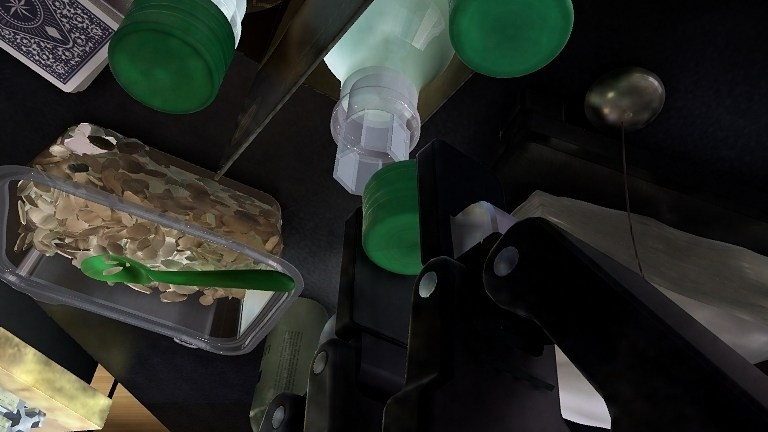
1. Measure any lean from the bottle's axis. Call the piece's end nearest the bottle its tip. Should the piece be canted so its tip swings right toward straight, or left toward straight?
Right
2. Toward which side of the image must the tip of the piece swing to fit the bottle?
Right
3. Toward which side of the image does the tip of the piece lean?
Left
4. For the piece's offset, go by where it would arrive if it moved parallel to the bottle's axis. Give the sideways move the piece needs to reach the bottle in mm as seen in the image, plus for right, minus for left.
-11 mm
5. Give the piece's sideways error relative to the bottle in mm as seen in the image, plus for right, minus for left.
+11 mm
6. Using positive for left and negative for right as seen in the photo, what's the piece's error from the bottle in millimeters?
-11 mm
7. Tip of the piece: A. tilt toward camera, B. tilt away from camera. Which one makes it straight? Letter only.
A
